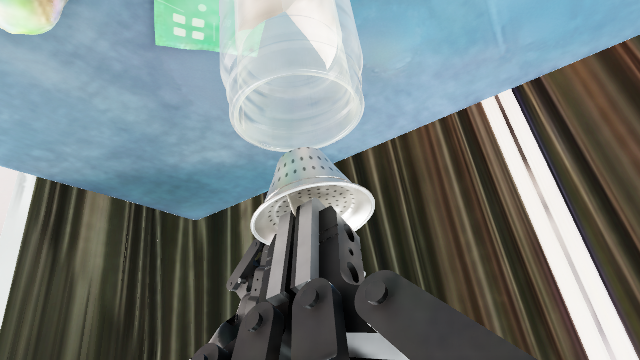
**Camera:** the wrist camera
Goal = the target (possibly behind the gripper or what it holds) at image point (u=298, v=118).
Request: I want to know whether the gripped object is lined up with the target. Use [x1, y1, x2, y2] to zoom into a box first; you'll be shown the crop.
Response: [180, 30, 370, 220]
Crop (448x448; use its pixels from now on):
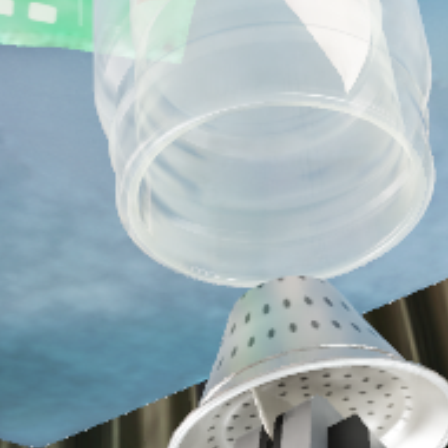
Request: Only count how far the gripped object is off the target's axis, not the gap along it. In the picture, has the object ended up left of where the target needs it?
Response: Yes
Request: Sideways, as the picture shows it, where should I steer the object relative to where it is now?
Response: Further right
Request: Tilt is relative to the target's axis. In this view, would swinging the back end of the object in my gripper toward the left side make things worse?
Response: No
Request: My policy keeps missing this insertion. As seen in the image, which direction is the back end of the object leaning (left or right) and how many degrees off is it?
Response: Right, 4.7 degrees
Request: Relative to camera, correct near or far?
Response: Near
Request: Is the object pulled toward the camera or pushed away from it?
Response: pushed
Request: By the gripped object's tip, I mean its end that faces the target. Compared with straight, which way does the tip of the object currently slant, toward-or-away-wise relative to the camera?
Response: Away from the camera
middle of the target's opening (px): [279, 207]
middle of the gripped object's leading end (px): [286, 313]
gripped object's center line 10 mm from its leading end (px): [297, 359]
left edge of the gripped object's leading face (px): [226, 324]
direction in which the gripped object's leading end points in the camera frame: [-0.20, -0.80, 0.56]
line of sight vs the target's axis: 53.5°
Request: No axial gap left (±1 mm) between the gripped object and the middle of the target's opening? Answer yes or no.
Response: no
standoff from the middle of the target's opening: 17 mm
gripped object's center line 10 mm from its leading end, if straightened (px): [292, 364]
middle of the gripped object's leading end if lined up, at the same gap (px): [289, 291]
